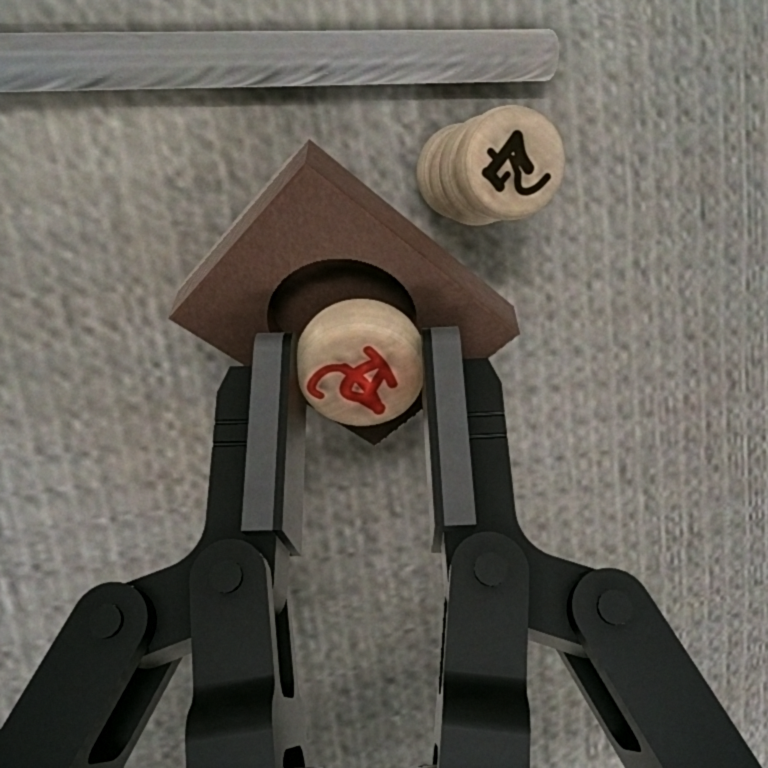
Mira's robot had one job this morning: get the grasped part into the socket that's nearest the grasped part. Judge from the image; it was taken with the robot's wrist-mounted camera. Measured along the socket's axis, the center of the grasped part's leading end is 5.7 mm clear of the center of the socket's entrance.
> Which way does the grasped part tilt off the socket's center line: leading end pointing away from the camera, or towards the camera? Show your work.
If it were straight, the grasped part would be seen about 39° from end-on
It's seen about 34° from end-on
Its back end leans 39 - 34 = 5° towards the camera, so its leading end points away from the camera
Answer: Away

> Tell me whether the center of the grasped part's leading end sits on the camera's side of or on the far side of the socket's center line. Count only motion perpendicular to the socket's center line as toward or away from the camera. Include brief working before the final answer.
Leading end at (361, 347), socket at (342, 322)
Gap along the axis ≈ 5.7 mm
Pushed straight in, it lands at (362, 329)
Its miss has a component of 5.8 px away from the camera
Scale that way ≈ 3.9 px/mm
Offset = 5.8 / 3.9 = 1.5 mm
Answer: Far side

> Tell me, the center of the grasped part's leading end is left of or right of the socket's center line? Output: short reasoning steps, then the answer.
Leading end at (361, 347), socket at (342, 322)
Gap along the axis ≈ 5.7 mm
Pushed straight in, it lands at (362, 329)
Its miss has a component of 20.5 px right
Scale that way ≈ 4.91 px/mm
Offset = 20.5 / 4.91 = 4.2 mm
Answer: Right
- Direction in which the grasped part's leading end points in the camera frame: [0.00, -0.60, 0.80]
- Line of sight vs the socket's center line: 37°
